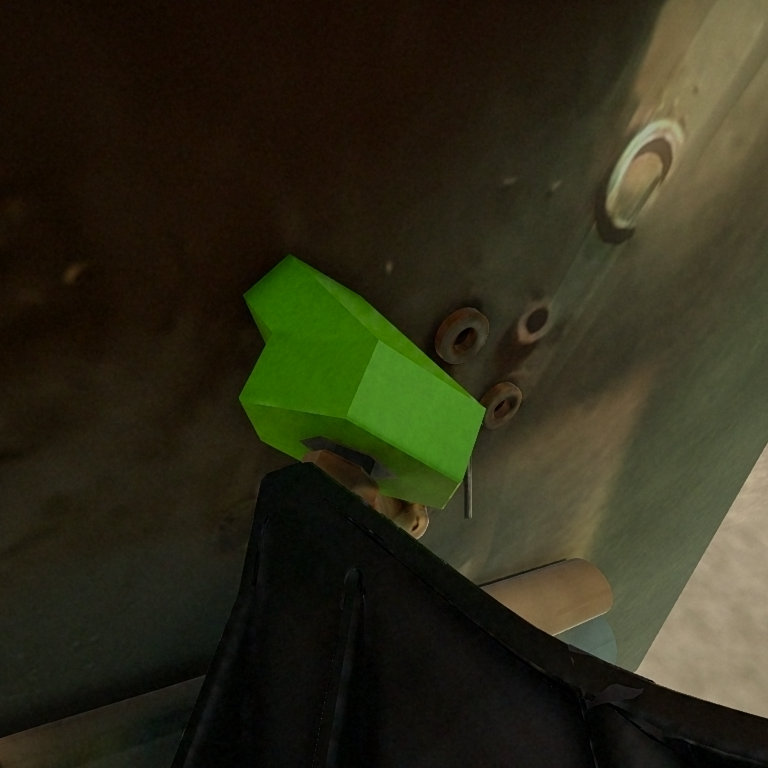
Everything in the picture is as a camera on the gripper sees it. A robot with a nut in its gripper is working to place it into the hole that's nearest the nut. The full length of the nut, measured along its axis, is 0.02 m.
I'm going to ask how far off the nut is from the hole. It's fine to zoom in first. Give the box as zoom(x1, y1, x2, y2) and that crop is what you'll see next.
zoom(240, 380, 420, 560)
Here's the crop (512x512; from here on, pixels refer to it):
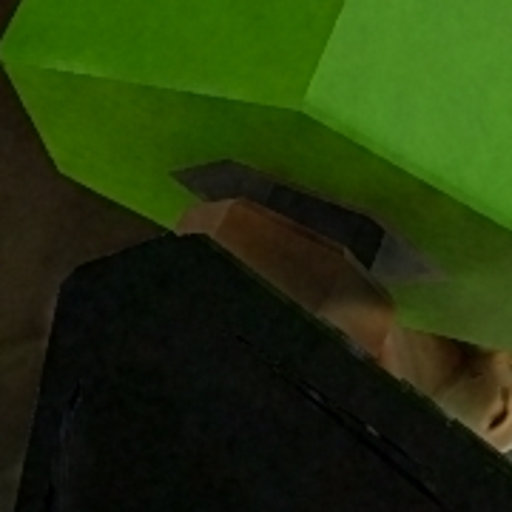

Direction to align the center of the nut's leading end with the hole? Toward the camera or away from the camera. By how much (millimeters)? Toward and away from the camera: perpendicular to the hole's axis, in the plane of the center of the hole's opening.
2 mm away

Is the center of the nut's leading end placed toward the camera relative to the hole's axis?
yes

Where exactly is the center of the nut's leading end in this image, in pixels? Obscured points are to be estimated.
x=297, y=248

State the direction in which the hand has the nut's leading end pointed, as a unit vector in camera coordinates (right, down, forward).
[0.43, -0.82, 0.38]

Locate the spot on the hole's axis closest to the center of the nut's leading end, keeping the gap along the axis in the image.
x=297, y=253

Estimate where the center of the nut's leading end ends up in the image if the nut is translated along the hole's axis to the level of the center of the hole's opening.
x=308, y=220
